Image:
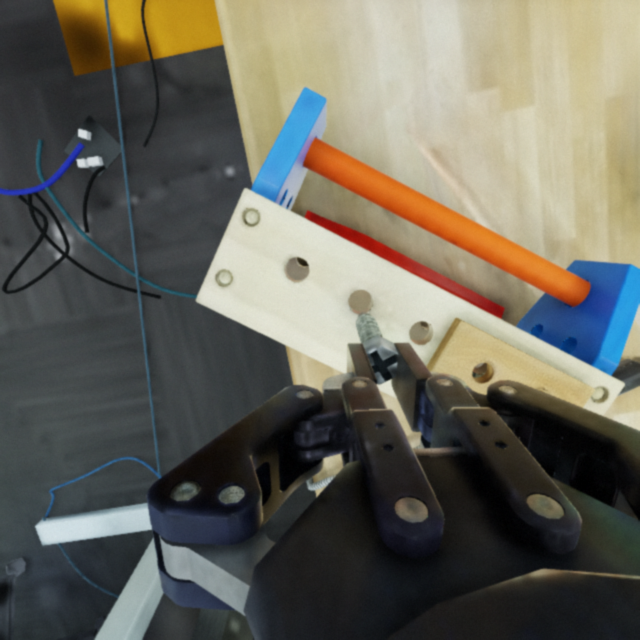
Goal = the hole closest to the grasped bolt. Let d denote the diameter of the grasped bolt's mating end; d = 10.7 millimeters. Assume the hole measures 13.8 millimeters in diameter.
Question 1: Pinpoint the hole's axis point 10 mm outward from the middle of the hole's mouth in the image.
(362, 305)
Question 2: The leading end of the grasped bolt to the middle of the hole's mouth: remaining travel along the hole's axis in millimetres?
Can't tell exactly when looking along the axis: roughly 4 to 27 mm. A side view would settle it.
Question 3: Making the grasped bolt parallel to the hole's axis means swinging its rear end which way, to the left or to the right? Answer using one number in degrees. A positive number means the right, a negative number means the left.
-3
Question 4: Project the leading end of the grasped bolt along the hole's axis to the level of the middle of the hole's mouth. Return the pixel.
(362, 314)
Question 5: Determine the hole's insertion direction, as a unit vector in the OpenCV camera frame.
[0.01, -0.21, 0.98]
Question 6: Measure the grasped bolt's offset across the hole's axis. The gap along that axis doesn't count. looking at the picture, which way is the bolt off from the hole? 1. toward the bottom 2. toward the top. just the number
1
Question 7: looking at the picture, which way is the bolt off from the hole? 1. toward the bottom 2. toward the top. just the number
1
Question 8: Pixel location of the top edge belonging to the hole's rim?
(360, 289)
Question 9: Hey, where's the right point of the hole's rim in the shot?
(373, 302)
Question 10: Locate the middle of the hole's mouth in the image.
(360, 302)
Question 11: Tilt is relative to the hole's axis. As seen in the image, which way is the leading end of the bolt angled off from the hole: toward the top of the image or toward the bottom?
top
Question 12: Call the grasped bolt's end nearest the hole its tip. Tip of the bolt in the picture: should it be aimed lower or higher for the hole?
lower
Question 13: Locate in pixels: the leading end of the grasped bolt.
(364, 317)
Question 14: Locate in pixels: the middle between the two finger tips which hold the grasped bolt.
(376, 363)
